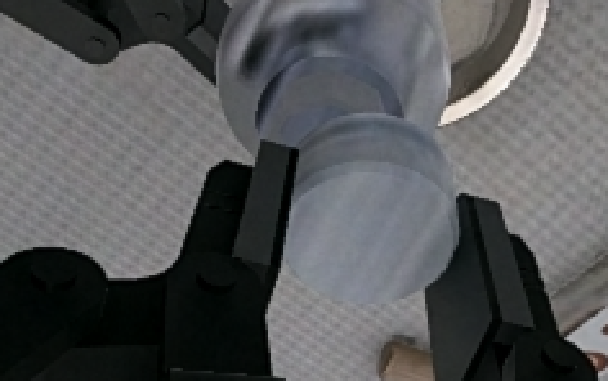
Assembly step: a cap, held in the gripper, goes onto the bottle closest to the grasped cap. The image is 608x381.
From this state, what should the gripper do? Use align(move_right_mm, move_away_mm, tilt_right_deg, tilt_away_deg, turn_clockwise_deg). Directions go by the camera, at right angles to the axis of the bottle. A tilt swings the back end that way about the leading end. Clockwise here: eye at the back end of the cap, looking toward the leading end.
align(-8.4, 0.7, 0, -4, 0)
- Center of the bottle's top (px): [326, 155]
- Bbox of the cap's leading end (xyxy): [285, 112, 453, 249]
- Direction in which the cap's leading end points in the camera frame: [0.00, -0.59, 0.81]
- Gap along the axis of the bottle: 11.2 mm
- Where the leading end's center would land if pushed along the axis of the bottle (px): [369, 155]
